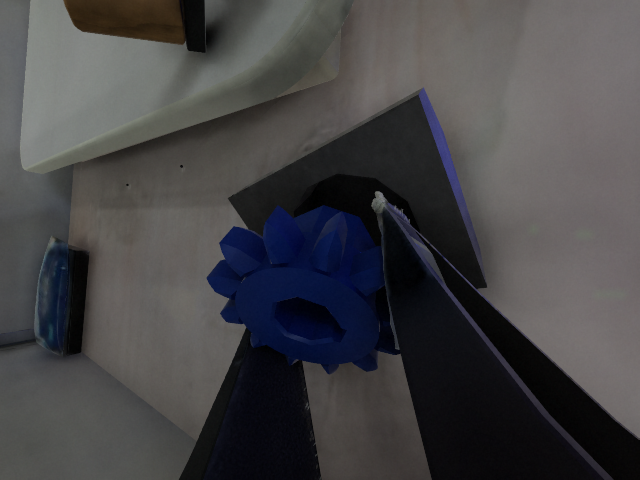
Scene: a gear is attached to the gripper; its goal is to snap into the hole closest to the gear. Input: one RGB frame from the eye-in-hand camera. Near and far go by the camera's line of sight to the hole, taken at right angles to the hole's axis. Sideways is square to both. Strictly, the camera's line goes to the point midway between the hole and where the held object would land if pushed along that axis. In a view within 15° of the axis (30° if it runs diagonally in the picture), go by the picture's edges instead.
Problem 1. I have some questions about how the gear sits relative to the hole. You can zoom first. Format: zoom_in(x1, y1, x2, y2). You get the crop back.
zoom_in(200, 100, 470, 370)
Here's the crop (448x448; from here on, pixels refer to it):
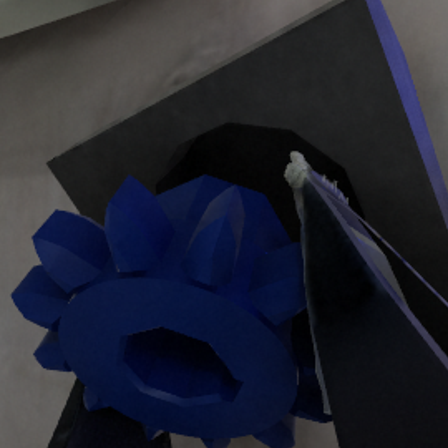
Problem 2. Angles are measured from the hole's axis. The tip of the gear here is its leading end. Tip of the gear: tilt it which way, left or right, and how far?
8° to the right
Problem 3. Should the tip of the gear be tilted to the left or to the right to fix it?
The tip should be tilted to the right.
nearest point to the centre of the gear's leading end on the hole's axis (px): (234, 260)
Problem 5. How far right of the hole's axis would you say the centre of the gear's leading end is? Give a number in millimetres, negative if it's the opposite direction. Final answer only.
-5
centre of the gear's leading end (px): (216, 239)
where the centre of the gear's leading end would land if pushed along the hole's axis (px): (235, 207)
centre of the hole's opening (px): (251, 227)
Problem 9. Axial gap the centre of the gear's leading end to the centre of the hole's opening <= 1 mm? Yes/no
no
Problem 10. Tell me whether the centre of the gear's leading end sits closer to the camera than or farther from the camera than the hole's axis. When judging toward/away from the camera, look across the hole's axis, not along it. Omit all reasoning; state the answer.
closer
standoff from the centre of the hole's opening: 13 mm
